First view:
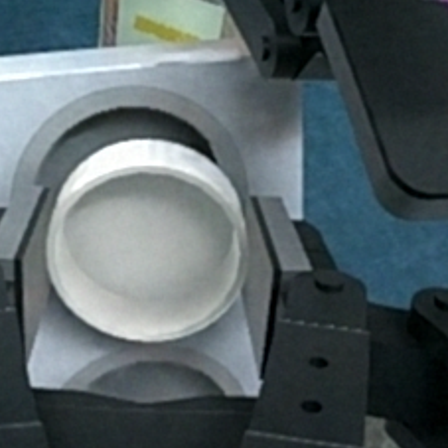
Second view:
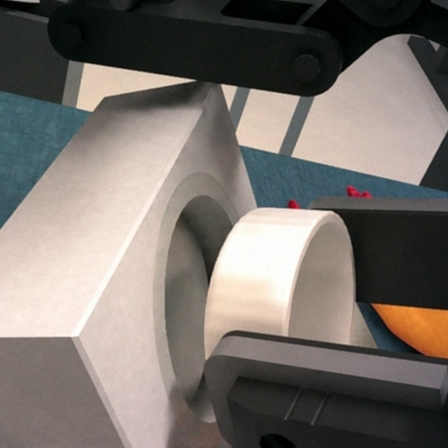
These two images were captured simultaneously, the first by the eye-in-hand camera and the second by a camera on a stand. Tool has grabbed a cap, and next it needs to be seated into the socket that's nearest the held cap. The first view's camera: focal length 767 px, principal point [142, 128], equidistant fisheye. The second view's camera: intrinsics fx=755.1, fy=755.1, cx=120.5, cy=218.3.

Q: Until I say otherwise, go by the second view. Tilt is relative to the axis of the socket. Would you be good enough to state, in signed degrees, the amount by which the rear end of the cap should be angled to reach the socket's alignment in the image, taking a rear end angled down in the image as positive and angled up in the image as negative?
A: -9°
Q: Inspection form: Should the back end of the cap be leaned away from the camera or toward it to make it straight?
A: The back end should be leaned 4° away from the camera.
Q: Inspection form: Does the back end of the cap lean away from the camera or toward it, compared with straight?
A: The back end leans 4° toward the camera.
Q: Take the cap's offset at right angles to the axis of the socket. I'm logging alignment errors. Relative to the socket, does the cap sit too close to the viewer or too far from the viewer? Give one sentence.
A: It sits too far from the viewer.
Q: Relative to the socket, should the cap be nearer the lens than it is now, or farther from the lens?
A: Nearer
